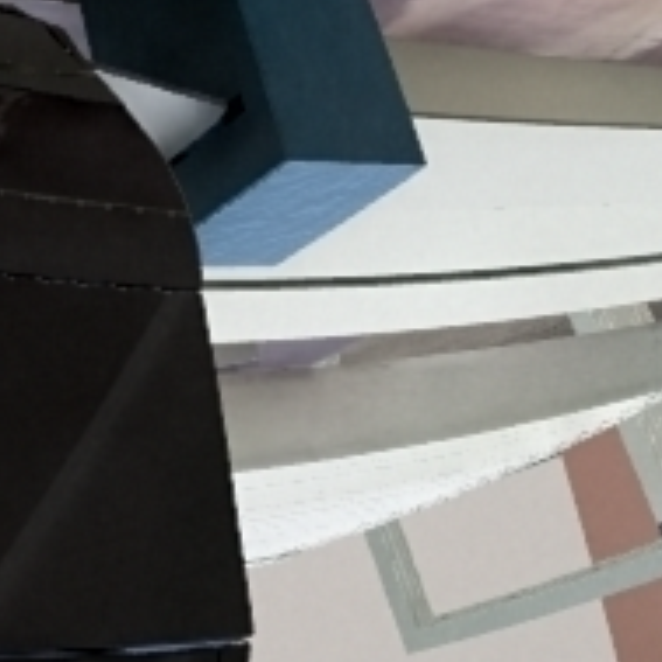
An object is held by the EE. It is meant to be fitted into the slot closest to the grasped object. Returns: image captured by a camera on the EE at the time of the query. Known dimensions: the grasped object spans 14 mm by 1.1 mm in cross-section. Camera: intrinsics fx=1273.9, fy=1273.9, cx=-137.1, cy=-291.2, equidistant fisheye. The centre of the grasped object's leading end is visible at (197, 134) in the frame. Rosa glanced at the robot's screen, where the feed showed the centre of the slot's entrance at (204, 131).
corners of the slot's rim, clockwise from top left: (166, 151), (240, 92), (245, 110), (170, 168)
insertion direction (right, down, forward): [0.91, 0.23, 0.35]
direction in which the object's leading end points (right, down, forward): [0.92, 0.35, 0.16]
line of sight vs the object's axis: 61°
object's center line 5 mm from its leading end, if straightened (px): (164, 132)
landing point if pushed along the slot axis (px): (212, 135)
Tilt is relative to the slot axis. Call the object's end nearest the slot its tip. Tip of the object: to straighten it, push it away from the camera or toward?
Away
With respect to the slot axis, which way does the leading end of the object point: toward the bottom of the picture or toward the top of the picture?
down
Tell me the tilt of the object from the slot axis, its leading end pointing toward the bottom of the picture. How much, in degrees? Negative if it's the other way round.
10
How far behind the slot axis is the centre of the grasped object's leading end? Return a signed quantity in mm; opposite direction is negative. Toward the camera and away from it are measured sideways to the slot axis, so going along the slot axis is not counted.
-1.7
